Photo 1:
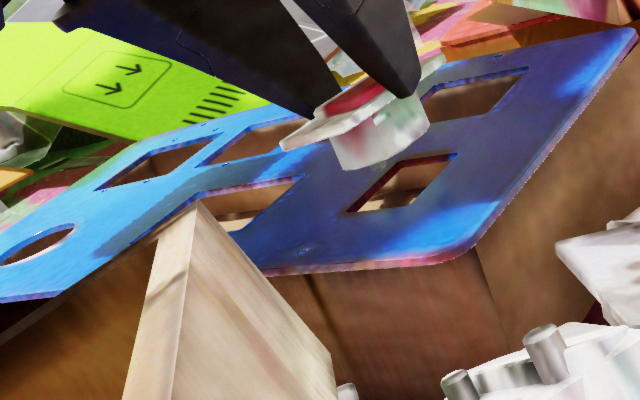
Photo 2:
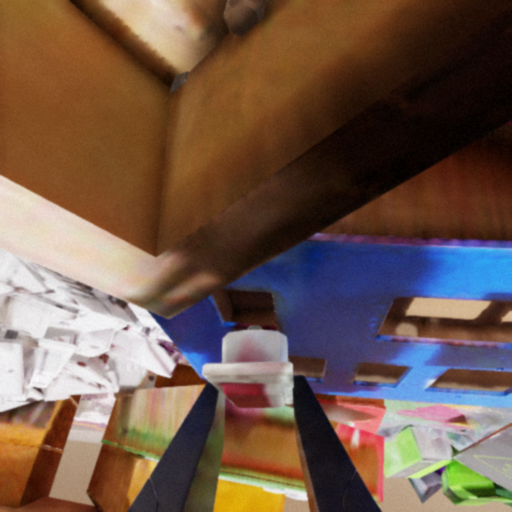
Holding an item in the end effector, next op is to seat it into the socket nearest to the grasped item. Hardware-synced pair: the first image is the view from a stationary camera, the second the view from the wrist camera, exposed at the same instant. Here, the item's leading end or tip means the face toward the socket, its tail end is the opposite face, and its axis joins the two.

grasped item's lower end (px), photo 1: [392, 158]
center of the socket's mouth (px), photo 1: [403, 182]
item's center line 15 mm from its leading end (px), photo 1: [370, 108]
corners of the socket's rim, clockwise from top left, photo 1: [344, 213], [399, 161], [460, 152], [409, 205]
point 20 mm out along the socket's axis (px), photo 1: [379, 114]
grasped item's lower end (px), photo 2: [256, 333]
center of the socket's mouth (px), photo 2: [245, 311]
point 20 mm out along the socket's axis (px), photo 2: [237, 371]
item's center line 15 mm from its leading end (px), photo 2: [257, 379]
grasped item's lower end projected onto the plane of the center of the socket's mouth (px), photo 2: [258, 317]
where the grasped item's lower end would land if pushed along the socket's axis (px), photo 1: [398, 176]
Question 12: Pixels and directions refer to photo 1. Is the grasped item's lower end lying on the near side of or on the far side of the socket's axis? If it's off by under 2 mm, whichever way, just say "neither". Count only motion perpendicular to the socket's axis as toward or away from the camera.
far side
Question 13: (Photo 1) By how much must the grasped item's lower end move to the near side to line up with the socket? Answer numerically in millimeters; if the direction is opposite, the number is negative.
6.1
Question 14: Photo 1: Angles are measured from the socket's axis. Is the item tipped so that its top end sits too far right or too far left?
left
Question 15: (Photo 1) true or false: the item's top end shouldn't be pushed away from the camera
true
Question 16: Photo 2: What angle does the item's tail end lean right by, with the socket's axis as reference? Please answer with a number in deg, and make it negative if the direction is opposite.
7
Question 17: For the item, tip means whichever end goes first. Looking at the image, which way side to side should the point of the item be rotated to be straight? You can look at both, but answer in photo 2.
Right
